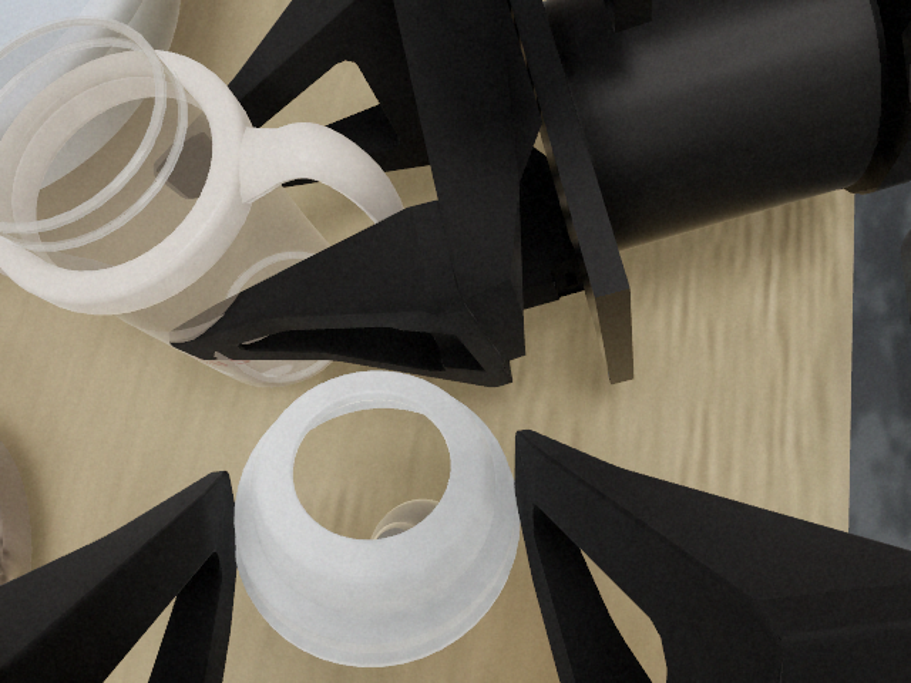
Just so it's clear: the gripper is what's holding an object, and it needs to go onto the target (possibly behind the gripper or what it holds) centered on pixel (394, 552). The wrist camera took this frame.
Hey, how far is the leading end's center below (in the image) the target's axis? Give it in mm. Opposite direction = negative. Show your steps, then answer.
Leading end at (379, 517), target at (394, 552)
Gap along the axis ≈ 12.8 mm
Pushed straight on, it lands at (397, 521)
Its miss has a component of 31.3 px toward the top of the picture
Scale that way ≈ 5.17 px/mm
Offset = 31.3 / 5.17 = 6.1 mm
So: -6.1

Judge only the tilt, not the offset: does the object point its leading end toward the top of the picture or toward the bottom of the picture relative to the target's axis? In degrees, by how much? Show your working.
Leading end at (379, 517)
20 mm back along its center line: (373, 471)
If it were straight, that would be at (344, 509)
The difference has a component of 38.0 px toward the top of the picture
At about 6.36 px/mm, that's 38.0 / 6.36 = 6.0 mm
Its back end leans asin(6.0 / 20) = 17° that way, so its leading end points toward the bottom of the picture
So: down, 17 degrees

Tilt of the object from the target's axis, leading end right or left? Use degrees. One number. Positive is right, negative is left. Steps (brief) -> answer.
Leading end at (379, 517)
20 mm back along its center line: (373, 471)
If it were straight, that would be at (344, 509)
The difference has a component of 25.2 px right
At about 6.01 px/mm, that's 25.2 / 6.01 = 4.2 mm
Its back end leans asin(4.2 / 20) = 12° that way, so its leading end points left
So: -12
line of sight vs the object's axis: 21 degrees
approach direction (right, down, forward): [0.18, 0.30, 0.94]
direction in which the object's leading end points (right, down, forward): [-0.04, 0.57, 0.82]
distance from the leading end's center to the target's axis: 6.1 mm
